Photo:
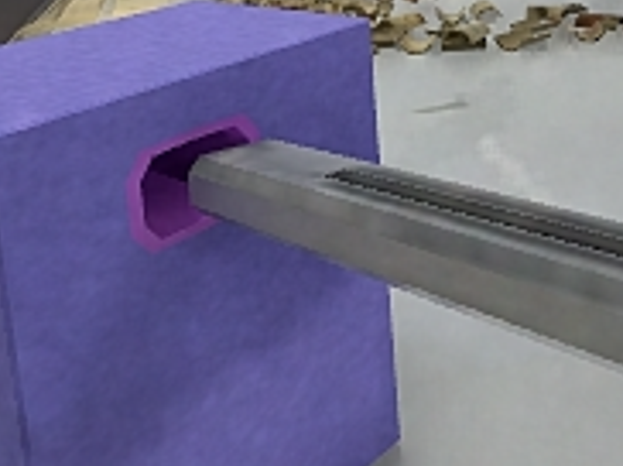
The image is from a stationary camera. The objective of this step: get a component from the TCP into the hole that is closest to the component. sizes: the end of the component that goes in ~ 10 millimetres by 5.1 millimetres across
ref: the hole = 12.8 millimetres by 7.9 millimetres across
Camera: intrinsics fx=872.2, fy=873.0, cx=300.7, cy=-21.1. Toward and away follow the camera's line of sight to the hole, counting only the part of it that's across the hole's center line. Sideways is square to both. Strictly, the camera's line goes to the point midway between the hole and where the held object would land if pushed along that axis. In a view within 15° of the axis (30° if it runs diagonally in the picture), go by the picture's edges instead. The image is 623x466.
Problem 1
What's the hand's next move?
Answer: Swing the component's rear end 6 degrees away from the camera, pivoting on its leading end. Twist it 5 degrees counterclockwise, as seen from its rear end. Shift the component 1 mm down in the image. Then push it straight in.
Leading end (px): x=237, y=175
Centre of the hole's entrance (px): x=199, y=179
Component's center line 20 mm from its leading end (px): x=402, y=225
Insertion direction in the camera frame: [-0.71, -0.05, 0.70]
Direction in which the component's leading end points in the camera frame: [-0.64, -0.01, 0.77]
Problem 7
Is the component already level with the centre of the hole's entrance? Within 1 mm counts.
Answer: No
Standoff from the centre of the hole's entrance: 6 mm
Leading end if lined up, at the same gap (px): x=238, y=192
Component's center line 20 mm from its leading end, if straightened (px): x=419, y=232
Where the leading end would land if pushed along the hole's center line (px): x=198, y=162
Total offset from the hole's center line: 2 mm
